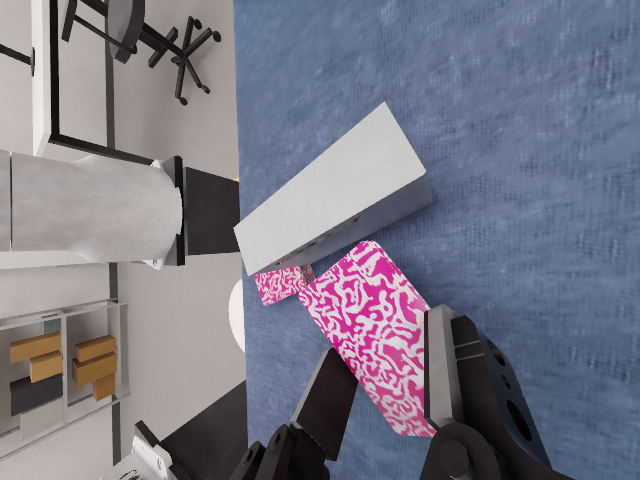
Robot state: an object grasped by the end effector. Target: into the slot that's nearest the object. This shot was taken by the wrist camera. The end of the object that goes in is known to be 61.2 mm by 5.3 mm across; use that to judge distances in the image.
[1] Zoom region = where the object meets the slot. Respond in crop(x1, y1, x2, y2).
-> crop(160, 120, 520, 480)
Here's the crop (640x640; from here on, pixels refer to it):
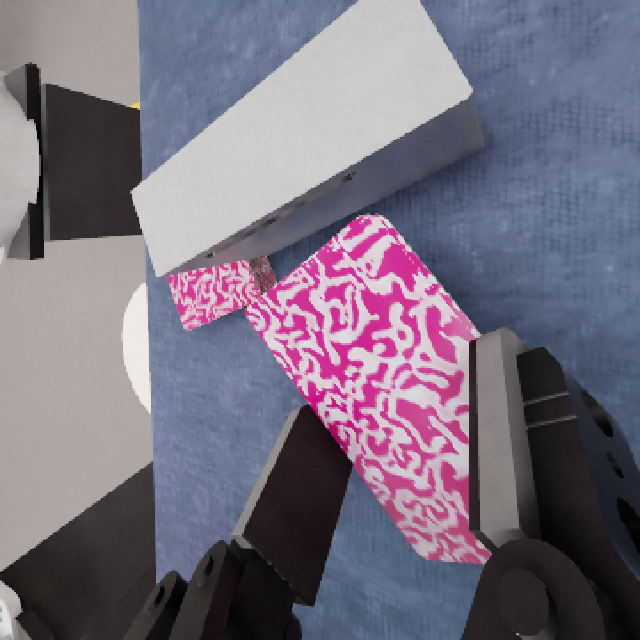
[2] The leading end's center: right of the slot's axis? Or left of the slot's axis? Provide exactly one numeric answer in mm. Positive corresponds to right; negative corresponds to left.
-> +1.9
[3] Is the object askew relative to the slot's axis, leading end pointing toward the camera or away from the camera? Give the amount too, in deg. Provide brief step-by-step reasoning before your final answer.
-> If it were straight, the object would be seen about 86° from end-on
It's seen about 90° from end-on
Its back end leans 90 - 86 = 4° away from the camera, so its leading end points toward the camera
Answer: 4 degrees toward
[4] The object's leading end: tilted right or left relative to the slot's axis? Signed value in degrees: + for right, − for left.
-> -17
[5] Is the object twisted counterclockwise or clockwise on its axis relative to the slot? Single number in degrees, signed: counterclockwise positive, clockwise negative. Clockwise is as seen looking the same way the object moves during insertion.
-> +11
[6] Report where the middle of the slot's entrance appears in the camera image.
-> [271, 221]
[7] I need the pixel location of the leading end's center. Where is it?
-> [296, 266]
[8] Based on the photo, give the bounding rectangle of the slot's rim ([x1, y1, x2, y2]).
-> [204, 171, 355, 257]
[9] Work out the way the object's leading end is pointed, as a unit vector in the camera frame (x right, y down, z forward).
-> [-0.62, -0.77, 0.14]
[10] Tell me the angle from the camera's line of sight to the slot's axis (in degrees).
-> 78
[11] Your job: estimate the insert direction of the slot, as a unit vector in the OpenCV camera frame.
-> [-0.37, -0.90, 0.22]
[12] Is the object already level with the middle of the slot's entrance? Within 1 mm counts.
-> No
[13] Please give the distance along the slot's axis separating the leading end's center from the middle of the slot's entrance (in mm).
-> 16.2
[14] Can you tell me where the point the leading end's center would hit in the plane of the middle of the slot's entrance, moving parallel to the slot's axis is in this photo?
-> [275, 213]
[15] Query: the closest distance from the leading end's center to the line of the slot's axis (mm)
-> 7.7
